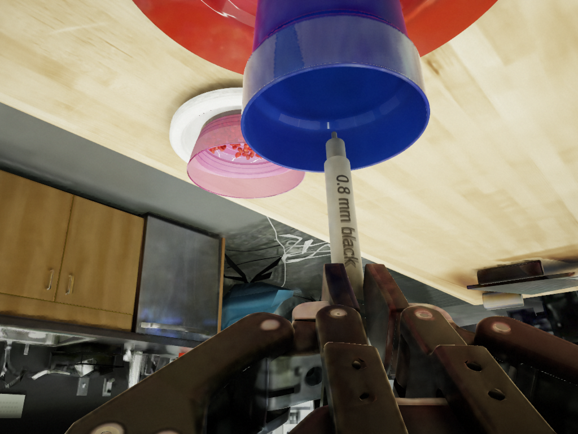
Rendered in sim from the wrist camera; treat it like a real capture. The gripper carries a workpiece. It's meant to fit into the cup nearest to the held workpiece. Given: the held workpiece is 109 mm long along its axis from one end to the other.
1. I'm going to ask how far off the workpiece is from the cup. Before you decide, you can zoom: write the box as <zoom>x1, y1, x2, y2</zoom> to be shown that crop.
<zoom>180, 0, 530, 350</zoom>
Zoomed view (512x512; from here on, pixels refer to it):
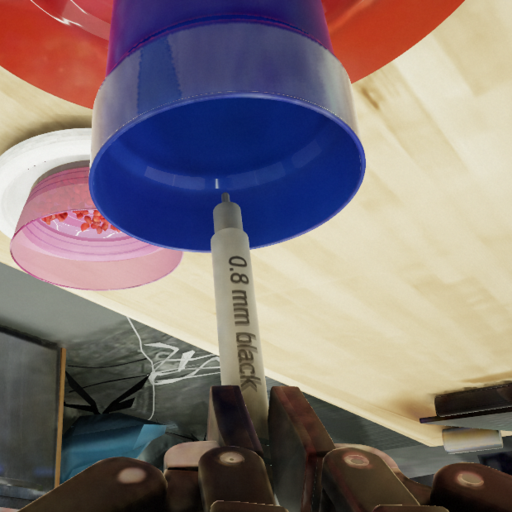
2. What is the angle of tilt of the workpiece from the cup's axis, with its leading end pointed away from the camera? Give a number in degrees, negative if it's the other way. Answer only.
13.3
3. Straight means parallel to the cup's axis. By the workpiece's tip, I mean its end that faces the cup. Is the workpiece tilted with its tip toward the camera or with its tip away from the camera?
It's tilted 13.3° with its tip away from the camera.
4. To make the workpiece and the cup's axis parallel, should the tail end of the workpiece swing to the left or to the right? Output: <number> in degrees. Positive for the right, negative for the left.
-1.4
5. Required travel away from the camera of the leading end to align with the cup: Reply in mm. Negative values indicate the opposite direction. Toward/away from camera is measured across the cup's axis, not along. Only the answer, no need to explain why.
0
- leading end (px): (225, 193)
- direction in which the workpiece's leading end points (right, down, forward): [-0.01, -0.81, 0.59]
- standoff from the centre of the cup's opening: 2 mm
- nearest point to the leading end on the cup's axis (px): (225, 192)
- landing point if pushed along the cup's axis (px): (224, 187)
